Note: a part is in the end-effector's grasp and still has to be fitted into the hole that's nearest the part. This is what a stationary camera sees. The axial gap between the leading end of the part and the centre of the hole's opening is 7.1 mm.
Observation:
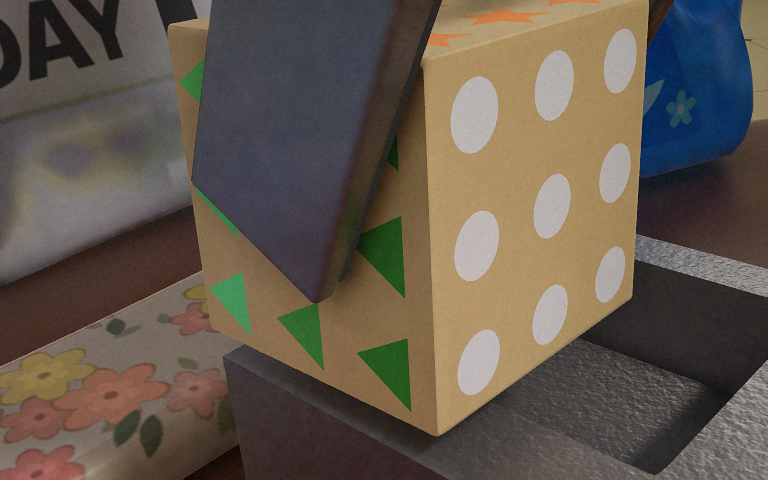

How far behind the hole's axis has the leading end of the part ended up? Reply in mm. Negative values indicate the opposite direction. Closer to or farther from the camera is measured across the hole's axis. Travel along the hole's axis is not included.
-6.2
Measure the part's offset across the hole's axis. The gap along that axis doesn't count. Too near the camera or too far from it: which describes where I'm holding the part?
Too near the camera.
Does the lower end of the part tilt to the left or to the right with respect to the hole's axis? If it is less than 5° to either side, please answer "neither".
neither
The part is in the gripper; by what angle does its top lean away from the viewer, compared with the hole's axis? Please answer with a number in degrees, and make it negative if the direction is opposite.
3
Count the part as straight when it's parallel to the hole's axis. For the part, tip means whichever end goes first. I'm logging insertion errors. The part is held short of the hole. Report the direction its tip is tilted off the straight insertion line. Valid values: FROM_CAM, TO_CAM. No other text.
TO_CAM
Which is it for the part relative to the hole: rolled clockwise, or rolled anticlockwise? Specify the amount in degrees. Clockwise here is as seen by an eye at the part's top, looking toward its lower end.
1° anticlockwise
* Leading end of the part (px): (421, 315)
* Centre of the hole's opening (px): (591, 328)
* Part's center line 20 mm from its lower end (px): (417, 213)
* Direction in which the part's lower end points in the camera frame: [0.06, 0.92, 0.39]
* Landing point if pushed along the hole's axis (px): (424, 348)
